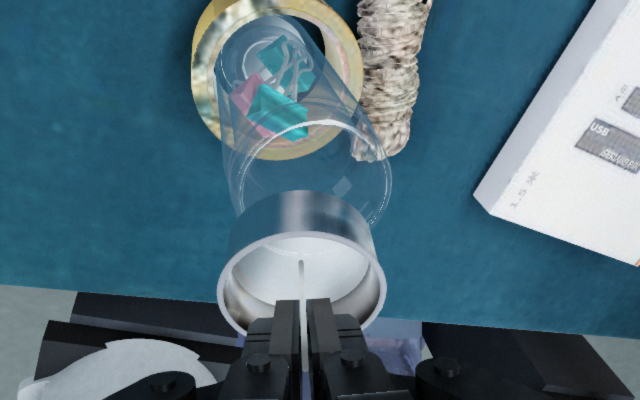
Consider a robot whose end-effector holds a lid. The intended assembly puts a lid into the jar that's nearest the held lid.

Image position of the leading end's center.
x=300, y=247
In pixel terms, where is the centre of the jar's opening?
x=315, y=193
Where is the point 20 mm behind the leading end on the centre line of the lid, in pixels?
x=302, y=292
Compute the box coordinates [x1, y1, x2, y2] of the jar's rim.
[243, 126, 384, 252]
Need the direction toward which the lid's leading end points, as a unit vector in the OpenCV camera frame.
[-0.06, -0.60, 0.79]
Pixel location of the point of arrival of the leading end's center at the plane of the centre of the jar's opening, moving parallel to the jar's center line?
x=287, y=202
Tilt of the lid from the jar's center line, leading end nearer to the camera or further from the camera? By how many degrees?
4.8° nearer
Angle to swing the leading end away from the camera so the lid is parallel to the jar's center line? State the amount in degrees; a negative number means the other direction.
4.8
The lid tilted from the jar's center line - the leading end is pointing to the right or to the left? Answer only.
Right
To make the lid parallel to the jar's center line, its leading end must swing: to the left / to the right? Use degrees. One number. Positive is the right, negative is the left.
-9.2
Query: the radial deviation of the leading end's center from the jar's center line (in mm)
10.8
